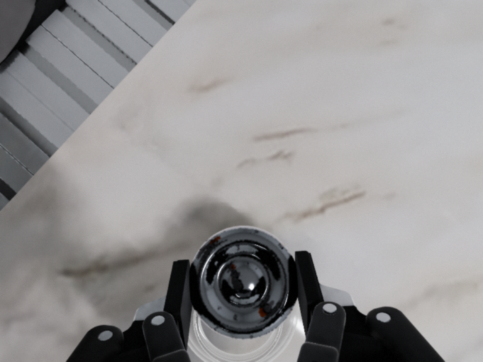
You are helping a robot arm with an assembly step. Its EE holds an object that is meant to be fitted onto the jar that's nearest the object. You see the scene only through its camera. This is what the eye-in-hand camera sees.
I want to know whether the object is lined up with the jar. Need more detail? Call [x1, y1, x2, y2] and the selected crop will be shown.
[110, 82, 390, 362]
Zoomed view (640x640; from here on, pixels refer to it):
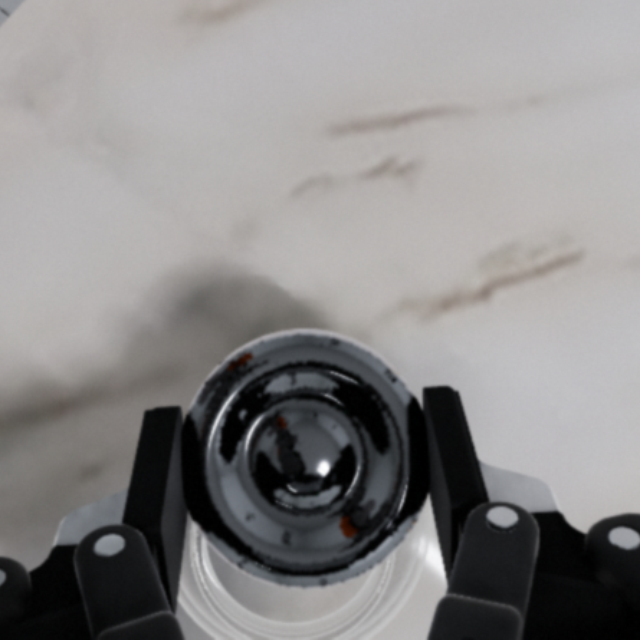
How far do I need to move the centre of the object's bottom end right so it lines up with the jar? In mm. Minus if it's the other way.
-2.6
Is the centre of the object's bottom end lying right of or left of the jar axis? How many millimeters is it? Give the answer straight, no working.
Right, 2.6 mm
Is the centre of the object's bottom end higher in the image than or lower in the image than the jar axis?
Higher
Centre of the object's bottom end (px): [305, 452]
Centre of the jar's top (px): [293, 545]
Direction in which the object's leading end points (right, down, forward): [0.00, 0.13, 0.99]
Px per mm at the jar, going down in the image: 4.4
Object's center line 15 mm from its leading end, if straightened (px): [306, 460]
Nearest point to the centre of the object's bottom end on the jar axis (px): [293, 567]
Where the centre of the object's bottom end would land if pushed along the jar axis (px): [304, 442]
